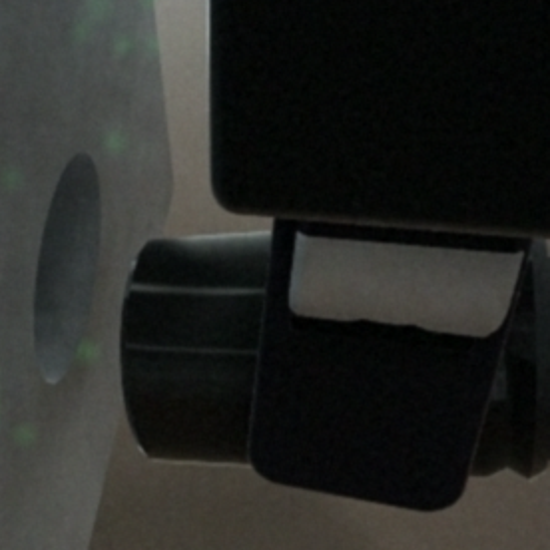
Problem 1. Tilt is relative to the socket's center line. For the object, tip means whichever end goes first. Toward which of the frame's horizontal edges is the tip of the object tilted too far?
Toward the bottom edge
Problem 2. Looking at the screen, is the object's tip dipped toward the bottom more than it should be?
Yes
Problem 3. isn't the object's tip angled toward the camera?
no
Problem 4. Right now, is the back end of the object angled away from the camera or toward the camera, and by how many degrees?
Toward the camera, 6.0 degrees
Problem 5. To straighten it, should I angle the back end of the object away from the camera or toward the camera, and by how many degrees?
Away from the camera, 6.0 degrees
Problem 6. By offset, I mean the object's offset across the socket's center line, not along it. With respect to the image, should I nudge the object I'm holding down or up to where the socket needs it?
up
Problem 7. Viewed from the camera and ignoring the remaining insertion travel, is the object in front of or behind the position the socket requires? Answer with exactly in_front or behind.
behind
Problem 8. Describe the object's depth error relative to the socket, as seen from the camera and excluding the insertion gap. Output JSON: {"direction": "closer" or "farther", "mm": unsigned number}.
{"direction": "farther", "mm": 5.8}
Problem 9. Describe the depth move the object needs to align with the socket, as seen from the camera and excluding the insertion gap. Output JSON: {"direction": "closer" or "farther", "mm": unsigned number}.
{"direction": "closer", "mm": 5.8}
